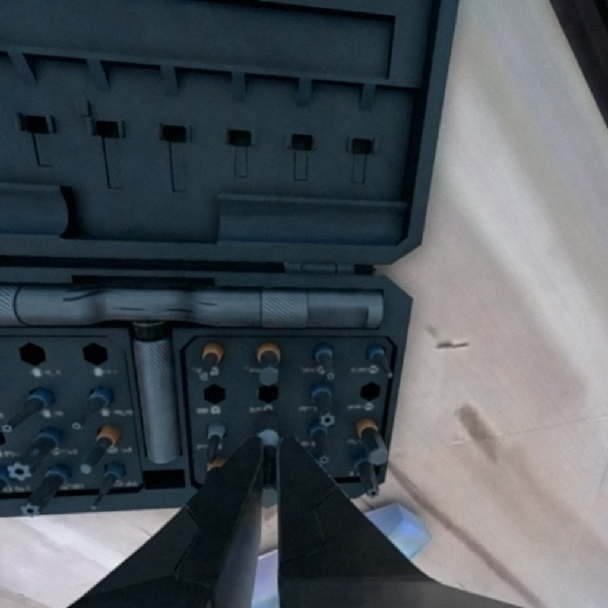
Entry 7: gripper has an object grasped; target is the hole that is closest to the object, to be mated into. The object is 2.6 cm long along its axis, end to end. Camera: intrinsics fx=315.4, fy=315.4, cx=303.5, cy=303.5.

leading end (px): (268, 416)
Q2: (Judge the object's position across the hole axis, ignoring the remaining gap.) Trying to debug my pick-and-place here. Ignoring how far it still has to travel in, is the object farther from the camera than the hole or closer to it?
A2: Farther
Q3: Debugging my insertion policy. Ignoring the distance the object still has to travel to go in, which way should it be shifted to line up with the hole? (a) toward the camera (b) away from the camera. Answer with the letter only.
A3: a
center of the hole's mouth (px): (268, 393)
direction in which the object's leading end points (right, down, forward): [-0.10, -0.32, 0.94]
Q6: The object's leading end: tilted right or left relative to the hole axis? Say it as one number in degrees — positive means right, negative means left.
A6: 0
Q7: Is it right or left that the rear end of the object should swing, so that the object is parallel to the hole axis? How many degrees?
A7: 0 degrees
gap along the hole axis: 9 mm
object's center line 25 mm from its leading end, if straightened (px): (267, 482)
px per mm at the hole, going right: 2.9
